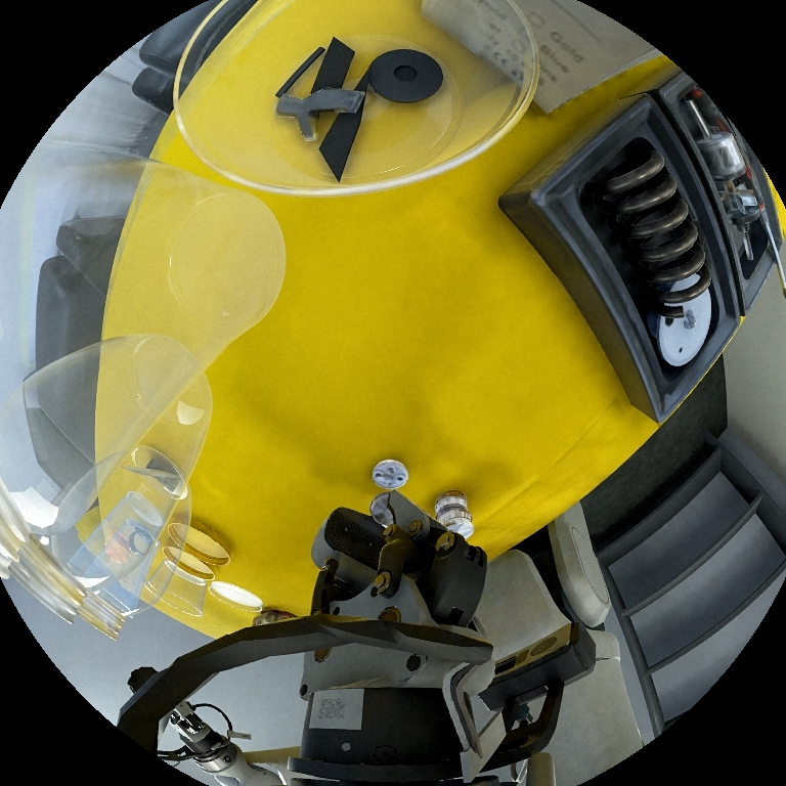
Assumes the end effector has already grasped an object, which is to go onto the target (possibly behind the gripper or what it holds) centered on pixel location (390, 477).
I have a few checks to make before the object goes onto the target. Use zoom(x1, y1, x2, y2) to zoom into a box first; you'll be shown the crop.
zoom(330, 430, 440, 540)
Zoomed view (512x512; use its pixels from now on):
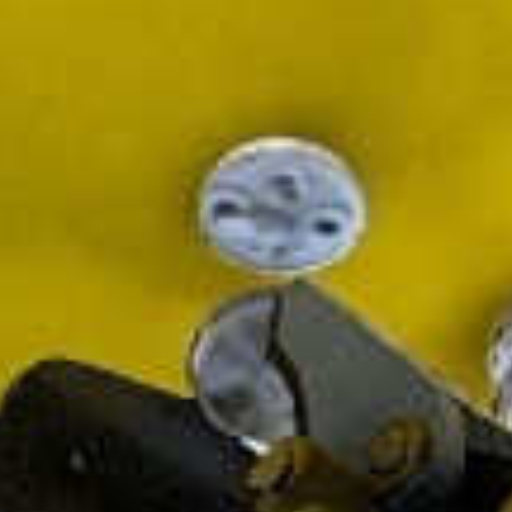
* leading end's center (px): (280, 355)
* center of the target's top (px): (281, 220)
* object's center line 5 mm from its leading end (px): (280, 378)
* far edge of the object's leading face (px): (279, 423)
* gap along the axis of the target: 29.0 mm
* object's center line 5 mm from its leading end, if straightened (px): (279, 383)
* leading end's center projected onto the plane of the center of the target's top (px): (281, 213)
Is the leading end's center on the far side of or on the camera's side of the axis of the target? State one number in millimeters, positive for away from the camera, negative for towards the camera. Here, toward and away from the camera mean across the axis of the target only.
-1.5
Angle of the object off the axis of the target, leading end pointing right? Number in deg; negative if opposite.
-1
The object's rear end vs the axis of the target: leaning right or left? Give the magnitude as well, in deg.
right, 1°
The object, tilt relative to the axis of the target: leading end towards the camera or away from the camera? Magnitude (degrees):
away, 10°
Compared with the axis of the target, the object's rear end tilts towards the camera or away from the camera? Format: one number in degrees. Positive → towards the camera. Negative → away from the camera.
+10
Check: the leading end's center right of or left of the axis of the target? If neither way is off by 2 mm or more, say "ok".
ok
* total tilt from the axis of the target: 10°
